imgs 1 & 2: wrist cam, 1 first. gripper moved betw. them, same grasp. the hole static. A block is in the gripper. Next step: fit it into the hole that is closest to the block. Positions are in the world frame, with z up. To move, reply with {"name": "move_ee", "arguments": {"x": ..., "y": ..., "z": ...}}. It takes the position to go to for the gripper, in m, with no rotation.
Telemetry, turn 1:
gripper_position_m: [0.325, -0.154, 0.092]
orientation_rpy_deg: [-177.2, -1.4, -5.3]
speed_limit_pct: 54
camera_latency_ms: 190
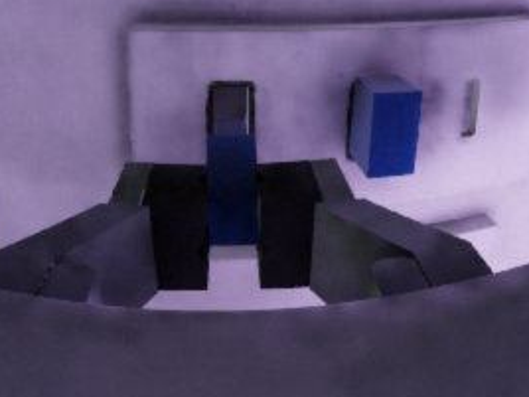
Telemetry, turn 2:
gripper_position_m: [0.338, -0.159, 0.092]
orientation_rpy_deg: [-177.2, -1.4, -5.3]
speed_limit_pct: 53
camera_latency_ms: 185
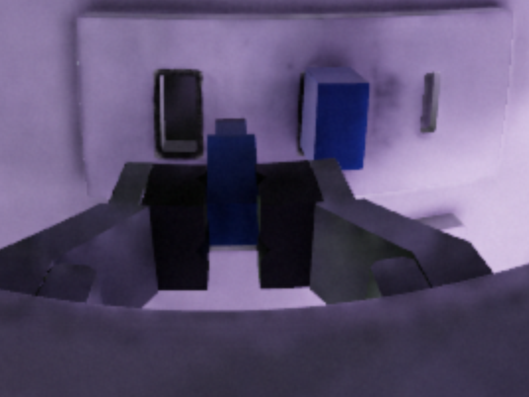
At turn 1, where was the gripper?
[0.325, -0.154, 0.092]
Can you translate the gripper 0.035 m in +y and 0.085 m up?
{"name": "move_ee", "arguments": {"x": 0.338, "y": -0.124, "z": 0.177}}
